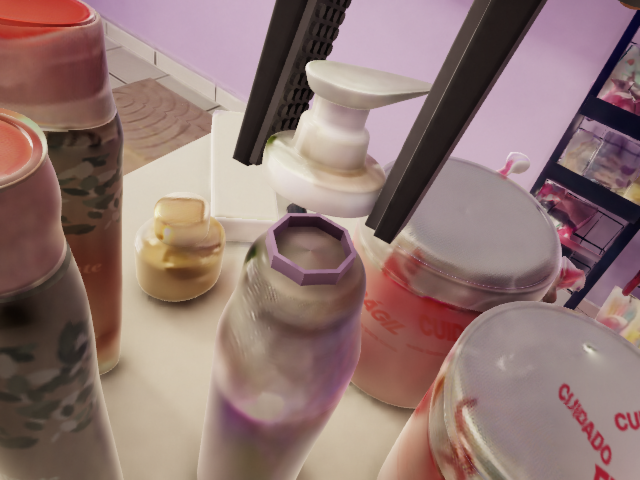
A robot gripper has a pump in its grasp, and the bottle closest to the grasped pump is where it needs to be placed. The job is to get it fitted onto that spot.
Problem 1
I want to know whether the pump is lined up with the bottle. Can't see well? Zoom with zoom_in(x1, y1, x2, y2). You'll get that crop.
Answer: zoom_in(80, 70, 450, 440)
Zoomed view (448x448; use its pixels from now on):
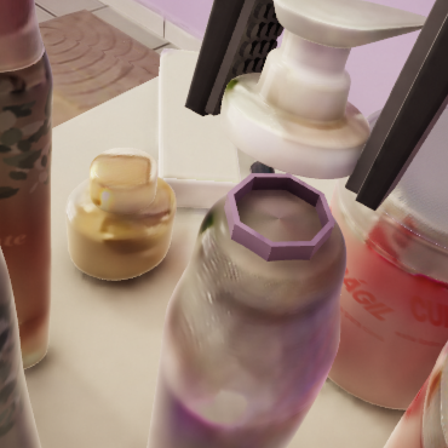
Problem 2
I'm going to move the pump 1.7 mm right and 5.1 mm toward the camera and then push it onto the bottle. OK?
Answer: No. That move goes the wrong way. Swing the pump's back end 3° left and 11° toward the camera, pivoting on its bottom. Shift the pump 1.7 mm right and 5.1 mm away from the camera. Then push it straight on.
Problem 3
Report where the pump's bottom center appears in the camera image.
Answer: [292, 140]
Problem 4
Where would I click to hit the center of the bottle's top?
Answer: [281, 207]
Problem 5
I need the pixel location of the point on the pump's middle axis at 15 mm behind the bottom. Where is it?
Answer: [314, 73]
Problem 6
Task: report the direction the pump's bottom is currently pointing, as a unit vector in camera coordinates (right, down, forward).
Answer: [-0.29, 0.81, 0.50]
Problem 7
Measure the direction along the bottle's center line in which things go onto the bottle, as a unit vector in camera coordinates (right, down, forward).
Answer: [-0.21, 0.72, 0.66]
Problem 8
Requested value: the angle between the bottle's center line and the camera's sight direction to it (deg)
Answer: 48
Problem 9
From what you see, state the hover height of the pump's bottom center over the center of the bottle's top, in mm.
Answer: 23.4
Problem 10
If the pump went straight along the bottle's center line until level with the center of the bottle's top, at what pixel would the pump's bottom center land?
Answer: [270, 219]
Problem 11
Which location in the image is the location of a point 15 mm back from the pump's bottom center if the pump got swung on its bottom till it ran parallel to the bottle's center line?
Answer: [308, 78]
